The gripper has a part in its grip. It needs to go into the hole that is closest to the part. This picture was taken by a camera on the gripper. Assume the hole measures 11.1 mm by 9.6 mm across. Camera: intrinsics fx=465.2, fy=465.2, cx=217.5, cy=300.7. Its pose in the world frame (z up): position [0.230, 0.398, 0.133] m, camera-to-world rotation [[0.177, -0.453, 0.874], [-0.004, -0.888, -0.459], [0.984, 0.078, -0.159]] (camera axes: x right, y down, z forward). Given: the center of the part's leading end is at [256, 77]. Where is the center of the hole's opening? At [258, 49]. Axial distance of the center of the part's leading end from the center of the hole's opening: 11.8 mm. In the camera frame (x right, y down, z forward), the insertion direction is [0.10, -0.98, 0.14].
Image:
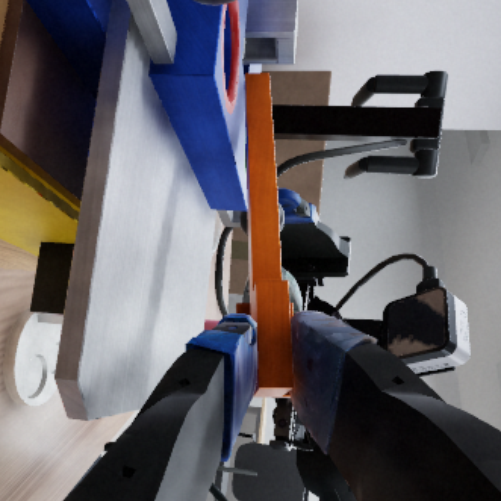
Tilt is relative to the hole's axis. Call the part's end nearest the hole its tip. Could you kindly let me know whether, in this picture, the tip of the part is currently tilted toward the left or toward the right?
The tip is tilted toward the left.

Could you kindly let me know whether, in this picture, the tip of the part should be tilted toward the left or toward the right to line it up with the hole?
The tip should be tilted toward the right.
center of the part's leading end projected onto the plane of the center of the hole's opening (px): [259, 45]
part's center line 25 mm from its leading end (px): [258, 142]

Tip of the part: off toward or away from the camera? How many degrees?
Away, 9°

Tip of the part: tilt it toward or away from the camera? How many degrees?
Toward, 9°

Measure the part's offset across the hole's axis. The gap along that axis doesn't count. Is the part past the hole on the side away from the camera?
No

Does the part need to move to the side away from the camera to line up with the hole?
Yes

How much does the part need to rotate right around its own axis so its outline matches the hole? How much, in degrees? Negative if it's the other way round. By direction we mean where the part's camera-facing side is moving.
-8

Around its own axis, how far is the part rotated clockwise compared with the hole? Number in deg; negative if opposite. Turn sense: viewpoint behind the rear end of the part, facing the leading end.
8
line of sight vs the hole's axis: 53°
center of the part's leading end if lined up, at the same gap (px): [255, 81]
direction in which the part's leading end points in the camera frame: [0.00, -0.96, 0.29]

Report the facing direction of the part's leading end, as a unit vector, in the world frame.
[0.69, 0.71, -0.12]
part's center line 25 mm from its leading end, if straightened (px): [249, 148]

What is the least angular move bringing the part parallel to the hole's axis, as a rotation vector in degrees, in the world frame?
[6, -4, 8]

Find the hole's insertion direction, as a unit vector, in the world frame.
[0.59, 0.81, 0.00]
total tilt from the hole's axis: 11°
